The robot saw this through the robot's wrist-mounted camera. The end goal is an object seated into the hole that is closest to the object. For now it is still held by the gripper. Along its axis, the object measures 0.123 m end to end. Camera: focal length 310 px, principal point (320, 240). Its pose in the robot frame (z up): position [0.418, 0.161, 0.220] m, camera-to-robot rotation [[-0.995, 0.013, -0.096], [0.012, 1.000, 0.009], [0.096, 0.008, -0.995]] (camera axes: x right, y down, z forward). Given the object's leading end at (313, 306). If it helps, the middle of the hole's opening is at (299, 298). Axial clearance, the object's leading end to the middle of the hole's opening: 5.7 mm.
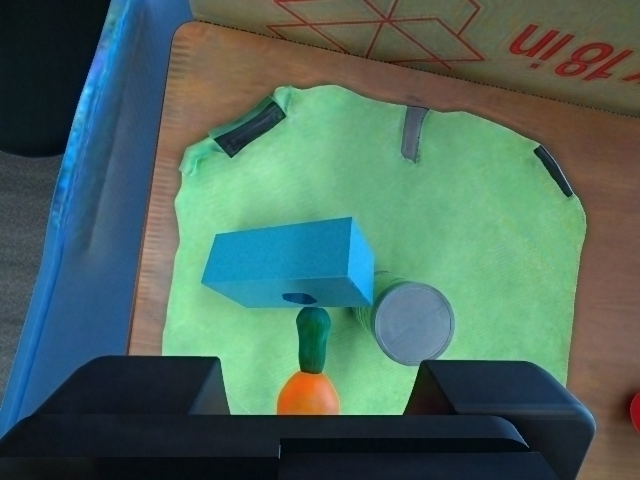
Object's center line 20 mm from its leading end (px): (311, 349)
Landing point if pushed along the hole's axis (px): (315, 295)
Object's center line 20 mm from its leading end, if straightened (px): (308, 348)
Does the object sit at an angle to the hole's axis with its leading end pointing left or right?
Left
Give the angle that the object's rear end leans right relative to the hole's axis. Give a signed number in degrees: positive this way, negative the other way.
5
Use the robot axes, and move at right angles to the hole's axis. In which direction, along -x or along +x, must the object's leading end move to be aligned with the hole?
+x
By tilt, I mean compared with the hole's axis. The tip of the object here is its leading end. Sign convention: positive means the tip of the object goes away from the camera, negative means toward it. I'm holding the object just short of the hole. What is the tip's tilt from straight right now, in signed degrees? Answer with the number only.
-15
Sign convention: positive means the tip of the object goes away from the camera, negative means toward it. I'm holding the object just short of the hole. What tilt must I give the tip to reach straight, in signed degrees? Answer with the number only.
15
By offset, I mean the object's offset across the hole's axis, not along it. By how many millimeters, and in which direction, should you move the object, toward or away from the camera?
8.3 mm away from the camera
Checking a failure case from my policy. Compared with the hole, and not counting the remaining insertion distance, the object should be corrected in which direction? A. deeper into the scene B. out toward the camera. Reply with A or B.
A
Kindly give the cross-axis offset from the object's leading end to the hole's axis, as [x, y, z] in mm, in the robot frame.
[7.7, 2.8, -7.9]
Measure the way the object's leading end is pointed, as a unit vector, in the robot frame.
[-0.08, -0.97, -0.22]
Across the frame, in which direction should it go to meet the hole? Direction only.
left
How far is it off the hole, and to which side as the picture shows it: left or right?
7.8 mm to the right
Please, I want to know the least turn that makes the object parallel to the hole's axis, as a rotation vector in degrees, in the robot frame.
[15, 0, -5]
